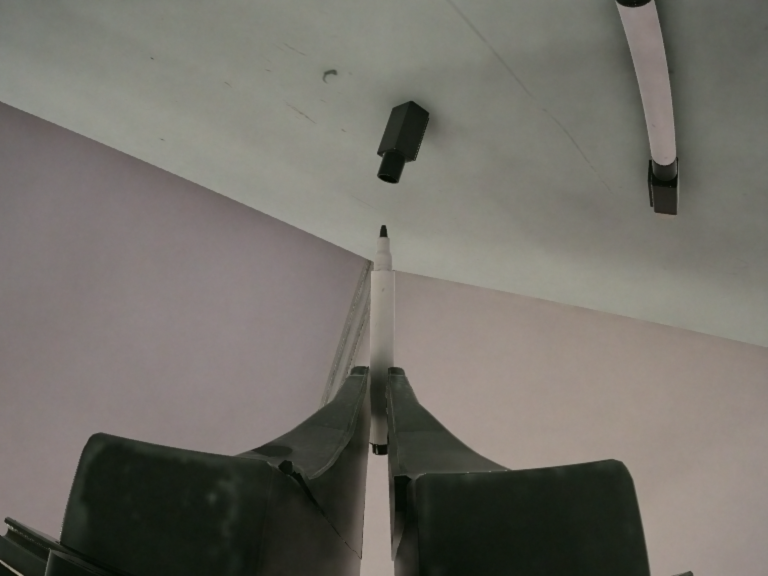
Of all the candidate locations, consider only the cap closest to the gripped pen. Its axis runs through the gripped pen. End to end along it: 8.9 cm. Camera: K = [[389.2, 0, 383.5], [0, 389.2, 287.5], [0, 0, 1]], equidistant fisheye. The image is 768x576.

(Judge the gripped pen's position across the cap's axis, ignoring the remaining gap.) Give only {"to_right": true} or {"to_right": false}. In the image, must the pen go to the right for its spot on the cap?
{"to_right": false}
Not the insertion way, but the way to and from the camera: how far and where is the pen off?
1.8 mm too far from the camera
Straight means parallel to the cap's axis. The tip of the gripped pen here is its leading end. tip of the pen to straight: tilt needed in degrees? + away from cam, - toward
-2°
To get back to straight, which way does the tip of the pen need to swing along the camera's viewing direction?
Toward the camera
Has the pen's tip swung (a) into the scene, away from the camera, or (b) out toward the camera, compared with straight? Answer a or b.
a
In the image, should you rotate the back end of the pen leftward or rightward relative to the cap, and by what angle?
Leftward, 16°
